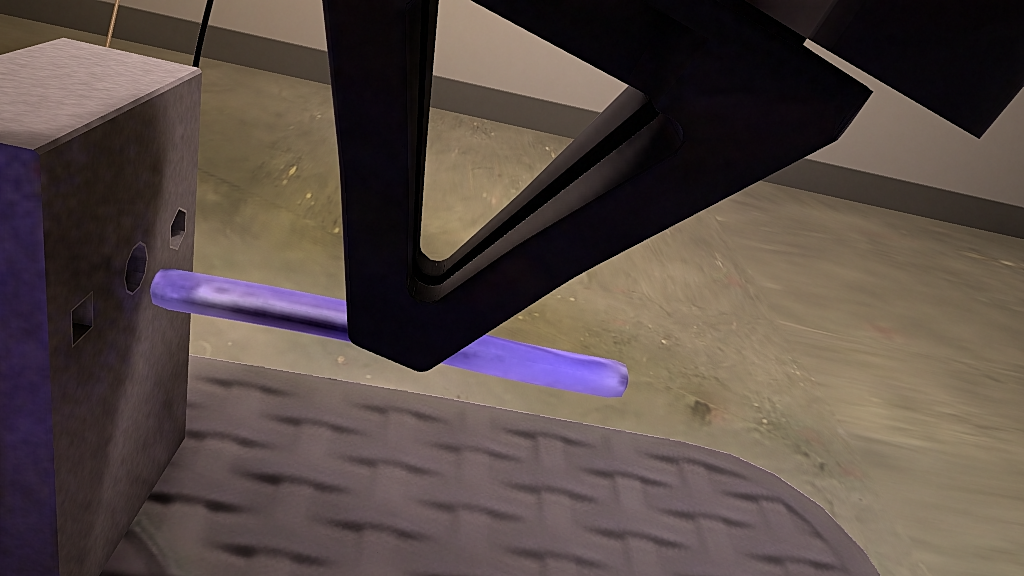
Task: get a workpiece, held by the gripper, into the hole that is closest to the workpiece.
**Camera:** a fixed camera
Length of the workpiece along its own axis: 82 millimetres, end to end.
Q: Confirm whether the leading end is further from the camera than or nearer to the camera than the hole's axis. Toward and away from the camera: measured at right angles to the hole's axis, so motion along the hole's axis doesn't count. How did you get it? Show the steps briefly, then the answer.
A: Leading end at (153, 286), hole at (136, 268)
Gap along the axis ≈ 2.9 mm
Pushed straight in, it lands at (136, 282)
Its miss has a component of 3.1 px further from the camera
Scale that way ≈ 2.33 px/mm
Offset = 3.1 / 2.33 = 1.3 mm
=> Further

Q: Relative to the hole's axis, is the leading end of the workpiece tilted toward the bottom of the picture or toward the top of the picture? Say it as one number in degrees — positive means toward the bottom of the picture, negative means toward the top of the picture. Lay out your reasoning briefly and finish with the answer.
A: Leading end at (153, 286)
50 mm back along its center line: (448, 345)
If it were straight, that would be at (448, 343)
The difference has a component of 2.2 px toward the bottom of the picture
At about 5.8 px/mm, that's 2.2 / 5.8 = 0.4 mm
Its rear end leans asin(0.4 / 50) = 0° that way
=> 0
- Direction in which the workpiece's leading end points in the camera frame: [-0.97, -0.21, -0.09]
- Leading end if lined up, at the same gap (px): (154, 271)
